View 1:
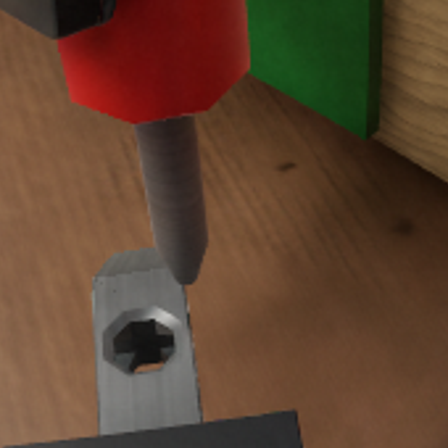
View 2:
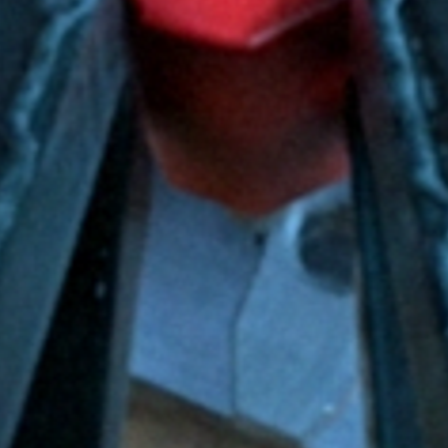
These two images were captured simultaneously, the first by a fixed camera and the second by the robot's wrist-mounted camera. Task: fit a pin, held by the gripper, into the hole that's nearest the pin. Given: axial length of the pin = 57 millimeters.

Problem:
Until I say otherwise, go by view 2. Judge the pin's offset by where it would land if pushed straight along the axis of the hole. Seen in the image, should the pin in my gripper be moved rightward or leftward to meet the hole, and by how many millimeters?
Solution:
Rightward, 6 mm
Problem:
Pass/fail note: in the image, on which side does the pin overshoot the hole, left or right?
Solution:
Left
